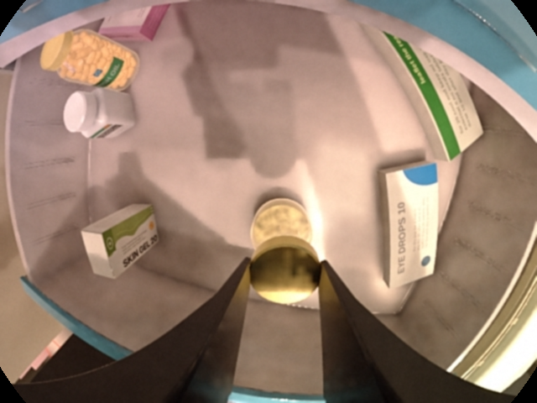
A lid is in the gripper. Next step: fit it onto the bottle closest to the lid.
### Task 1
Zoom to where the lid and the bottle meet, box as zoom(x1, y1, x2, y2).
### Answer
zoom(200, 190, 340, 330)
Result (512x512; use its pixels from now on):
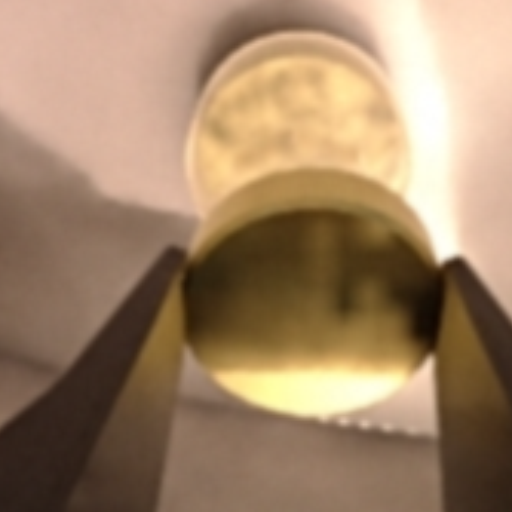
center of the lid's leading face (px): (312, 280)
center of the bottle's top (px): (299, 220)
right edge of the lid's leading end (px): (438, 277)
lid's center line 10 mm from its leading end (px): (312, 320)
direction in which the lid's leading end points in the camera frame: [0.07, -0.28, 0.96]
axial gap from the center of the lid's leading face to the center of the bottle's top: 28.2 mm
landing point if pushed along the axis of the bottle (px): (310, 196)
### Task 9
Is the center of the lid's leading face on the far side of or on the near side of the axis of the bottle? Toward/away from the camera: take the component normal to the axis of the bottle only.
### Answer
near side
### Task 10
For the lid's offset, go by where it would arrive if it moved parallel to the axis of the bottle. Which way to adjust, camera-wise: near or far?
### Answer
Far.
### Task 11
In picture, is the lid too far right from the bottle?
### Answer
Yes
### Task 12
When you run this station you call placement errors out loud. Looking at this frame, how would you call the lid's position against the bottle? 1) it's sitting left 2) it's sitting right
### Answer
2
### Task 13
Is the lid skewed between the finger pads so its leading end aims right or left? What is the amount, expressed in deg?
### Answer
0°
